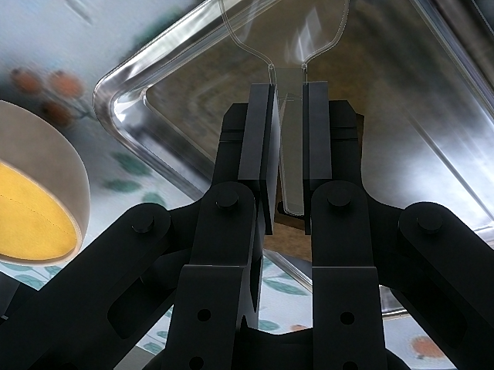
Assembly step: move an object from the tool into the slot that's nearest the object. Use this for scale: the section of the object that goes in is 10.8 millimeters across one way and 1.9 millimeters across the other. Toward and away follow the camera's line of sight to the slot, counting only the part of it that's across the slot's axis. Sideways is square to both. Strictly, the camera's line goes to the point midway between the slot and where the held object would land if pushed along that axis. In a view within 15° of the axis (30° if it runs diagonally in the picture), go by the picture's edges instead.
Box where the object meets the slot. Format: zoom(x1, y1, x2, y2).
zoom(260, 140, 370, 250)
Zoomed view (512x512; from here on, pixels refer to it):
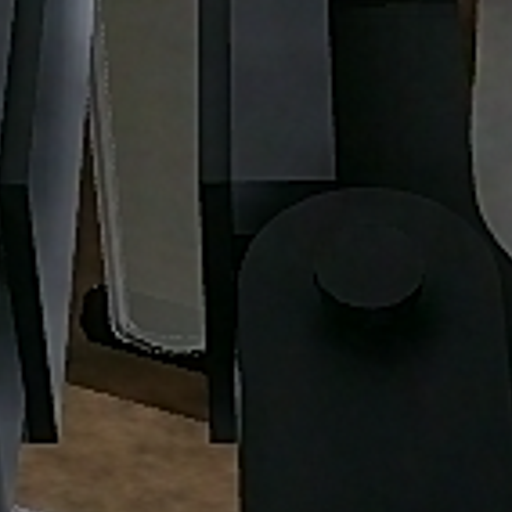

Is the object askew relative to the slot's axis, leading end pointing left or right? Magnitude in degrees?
15° right

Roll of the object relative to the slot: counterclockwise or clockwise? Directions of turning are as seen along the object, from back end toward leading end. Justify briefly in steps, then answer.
Across its leading end, its midline runs from (132, 347) to (226, 351)
Matched to the slot, that would run from (133, 344) to (226, 355)
So it's rolled about 5° counterclockwise
Final answer: counterclockwise

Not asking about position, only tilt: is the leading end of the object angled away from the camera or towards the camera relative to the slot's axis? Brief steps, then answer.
Leading end at (179, 349)
30 mm back along its center line: (166, 165)
If it were straight, that would be at (301, 139)
The difference has a component of 71.8 px towards the camera
At about 10.23 px/mm, that's 71.8 / 10.23 = 7.0 mm
Its back end leans asin(7.0 / 30) = 13° that way, so its leading end points away from the camera
Final answer: away

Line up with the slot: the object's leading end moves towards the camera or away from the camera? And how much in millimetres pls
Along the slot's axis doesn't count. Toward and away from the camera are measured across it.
3.1 mm away

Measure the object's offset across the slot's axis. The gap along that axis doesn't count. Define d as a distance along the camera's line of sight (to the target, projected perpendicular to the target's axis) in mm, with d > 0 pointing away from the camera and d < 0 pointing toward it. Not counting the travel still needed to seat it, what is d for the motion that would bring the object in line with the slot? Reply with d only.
3.1

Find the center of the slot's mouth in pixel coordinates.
(167, 331)

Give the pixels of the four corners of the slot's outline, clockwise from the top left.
(87, 277), (256, 325), (249, 386), (77, 337)

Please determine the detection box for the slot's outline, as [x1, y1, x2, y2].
[77, 277, 256, 386]

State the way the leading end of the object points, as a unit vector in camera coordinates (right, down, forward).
[0.11, 0.50, 0.86]

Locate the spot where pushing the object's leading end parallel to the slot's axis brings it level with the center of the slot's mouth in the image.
(169, 366)
